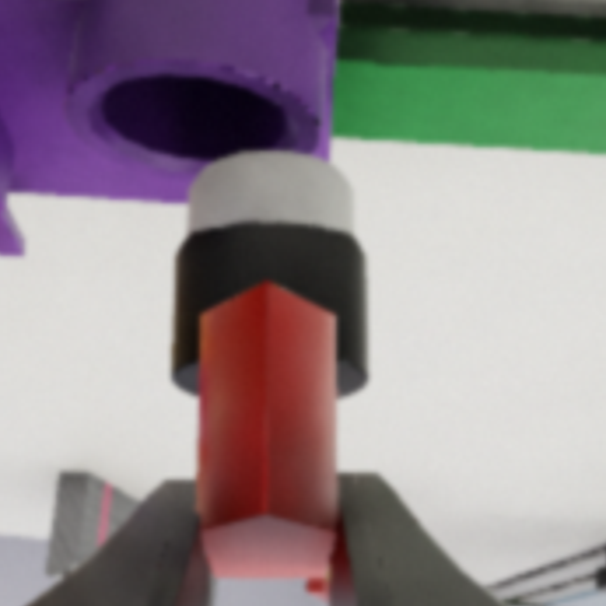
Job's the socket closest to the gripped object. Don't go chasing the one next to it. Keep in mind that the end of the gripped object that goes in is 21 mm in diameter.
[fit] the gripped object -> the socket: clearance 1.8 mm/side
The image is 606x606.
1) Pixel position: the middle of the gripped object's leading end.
(271, 182)
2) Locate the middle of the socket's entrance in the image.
(193, 128)
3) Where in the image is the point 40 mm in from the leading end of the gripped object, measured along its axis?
(268, 495)
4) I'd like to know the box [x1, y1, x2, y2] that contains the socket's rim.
[92, 76, 292, 172]
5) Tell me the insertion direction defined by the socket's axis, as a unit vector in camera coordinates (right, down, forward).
[0.08, -0.94, 0.33]
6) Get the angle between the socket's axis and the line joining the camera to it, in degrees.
63°
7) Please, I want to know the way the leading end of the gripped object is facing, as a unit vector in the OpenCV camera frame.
[0.01, -0.95, 0.33]
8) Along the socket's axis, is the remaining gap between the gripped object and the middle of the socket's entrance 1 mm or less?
No
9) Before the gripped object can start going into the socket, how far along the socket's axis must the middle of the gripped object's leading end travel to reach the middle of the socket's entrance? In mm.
8.7 mm
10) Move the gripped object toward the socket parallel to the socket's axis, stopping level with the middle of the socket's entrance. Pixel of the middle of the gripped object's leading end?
(276, 121)
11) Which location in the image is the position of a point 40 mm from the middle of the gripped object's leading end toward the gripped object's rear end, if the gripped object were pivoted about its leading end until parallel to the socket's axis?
(243, 493)
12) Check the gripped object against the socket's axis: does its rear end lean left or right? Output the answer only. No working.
Right
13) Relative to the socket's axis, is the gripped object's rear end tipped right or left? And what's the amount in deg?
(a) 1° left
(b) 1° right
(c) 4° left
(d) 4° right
d
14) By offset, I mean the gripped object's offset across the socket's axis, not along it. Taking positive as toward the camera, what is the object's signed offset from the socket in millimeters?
+4.6 mm
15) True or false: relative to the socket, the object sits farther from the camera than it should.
False
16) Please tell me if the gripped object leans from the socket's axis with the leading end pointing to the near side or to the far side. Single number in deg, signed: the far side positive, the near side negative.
0
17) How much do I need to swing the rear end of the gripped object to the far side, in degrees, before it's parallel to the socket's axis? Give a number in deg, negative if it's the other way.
0
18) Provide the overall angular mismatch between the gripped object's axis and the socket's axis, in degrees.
4°
